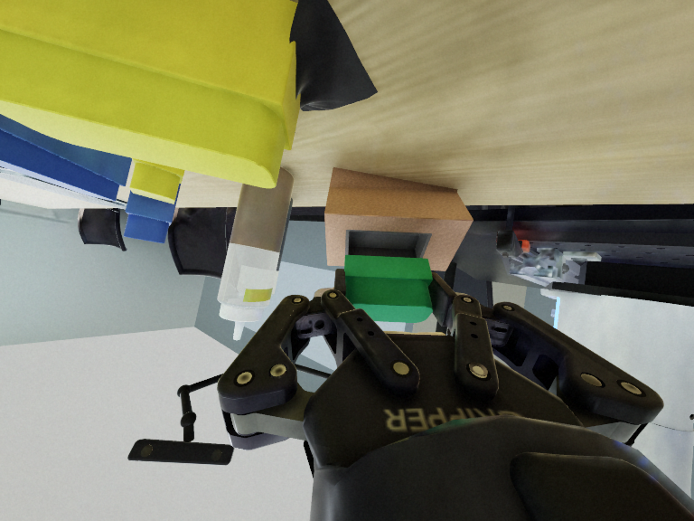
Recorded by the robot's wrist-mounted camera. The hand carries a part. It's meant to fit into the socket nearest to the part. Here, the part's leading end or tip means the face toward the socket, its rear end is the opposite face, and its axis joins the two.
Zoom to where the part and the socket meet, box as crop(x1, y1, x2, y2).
crop(310, 160, 500, 350)
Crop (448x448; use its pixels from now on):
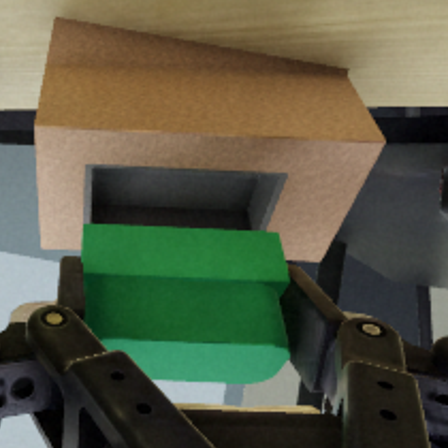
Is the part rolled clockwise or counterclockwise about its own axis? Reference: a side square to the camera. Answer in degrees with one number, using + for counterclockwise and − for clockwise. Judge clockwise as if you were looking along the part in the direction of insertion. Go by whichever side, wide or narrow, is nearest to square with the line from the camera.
-12
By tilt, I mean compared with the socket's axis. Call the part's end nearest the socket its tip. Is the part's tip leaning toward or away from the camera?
It's leaning toward the camera.
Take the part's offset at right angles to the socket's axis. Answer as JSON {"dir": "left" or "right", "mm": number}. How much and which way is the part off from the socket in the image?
{"dir": "left", "mm": 3.8}
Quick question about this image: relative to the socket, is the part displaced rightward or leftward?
It's displaced leftward.
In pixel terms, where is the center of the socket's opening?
(178, 206)
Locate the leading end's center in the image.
(173, 256)
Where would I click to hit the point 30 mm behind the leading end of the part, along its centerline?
(180, 335)
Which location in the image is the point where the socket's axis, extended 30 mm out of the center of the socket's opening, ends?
(186, 268)
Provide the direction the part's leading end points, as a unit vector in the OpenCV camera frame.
[0.03, -0.79, 0.61]
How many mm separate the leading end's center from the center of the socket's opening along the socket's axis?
22.9 mm
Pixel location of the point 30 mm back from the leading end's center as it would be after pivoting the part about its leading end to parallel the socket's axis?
(180, 330)
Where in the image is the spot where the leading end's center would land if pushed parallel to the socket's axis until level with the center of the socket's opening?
(168, 209)
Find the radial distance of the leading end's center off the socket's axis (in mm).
3.9 mm
